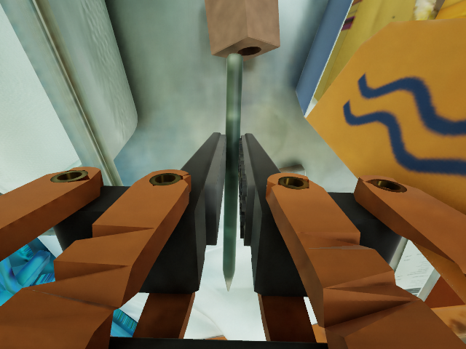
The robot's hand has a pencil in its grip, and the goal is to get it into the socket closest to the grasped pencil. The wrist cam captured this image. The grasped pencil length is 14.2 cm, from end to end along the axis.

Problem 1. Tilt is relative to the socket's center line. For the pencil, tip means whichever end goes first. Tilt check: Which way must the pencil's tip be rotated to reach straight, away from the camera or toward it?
The tip must be rotated 2° toward the camera.
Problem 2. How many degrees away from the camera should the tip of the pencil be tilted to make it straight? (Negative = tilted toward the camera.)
-2°
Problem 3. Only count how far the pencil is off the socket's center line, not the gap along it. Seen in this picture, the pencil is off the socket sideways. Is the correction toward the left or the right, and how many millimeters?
Toward the right, 7.5 mm
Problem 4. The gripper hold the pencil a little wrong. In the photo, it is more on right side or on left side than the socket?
Left side
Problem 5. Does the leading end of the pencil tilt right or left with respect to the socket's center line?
right
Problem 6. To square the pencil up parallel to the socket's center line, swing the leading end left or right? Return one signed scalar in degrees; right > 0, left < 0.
-8
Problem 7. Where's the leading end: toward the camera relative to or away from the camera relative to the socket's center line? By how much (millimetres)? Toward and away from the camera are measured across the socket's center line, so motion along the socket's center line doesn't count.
toward, 9.3 mm
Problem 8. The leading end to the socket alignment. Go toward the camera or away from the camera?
away
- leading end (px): (235, 55)
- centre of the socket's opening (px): (249, 51)
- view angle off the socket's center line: 73°
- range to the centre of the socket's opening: 12.6 cm
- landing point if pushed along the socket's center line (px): (234, 47)
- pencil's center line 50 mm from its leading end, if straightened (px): (244, 153)
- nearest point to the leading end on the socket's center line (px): (249, 59)
